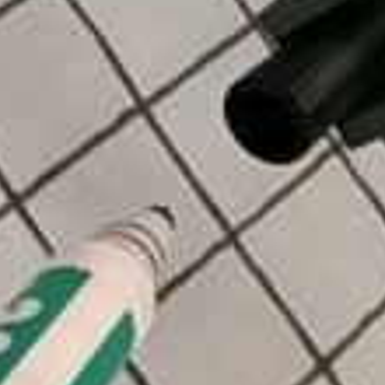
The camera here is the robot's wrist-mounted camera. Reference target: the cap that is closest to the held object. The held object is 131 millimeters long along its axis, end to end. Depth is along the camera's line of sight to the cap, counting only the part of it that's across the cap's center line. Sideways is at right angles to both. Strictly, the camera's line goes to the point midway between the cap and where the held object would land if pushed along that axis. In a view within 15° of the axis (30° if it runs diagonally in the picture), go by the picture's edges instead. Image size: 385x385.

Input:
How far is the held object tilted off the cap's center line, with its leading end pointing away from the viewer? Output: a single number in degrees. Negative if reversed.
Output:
23
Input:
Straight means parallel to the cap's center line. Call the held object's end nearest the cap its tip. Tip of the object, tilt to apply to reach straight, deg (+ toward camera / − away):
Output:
23°
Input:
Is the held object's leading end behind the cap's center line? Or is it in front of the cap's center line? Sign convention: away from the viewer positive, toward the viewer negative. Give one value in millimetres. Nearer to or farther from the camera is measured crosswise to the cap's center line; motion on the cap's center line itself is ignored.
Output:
-5
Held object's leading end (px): (165, 211)
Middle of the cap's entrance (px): (264, 123)
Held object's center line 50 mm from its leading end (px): (49, 355)
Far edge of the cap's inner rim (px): (243, 142)
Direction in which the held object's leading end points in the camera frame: [0.39, -0.32, 0.86]
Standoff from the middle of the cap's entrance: 32 mm
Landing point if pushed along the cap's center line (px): (279, 108)
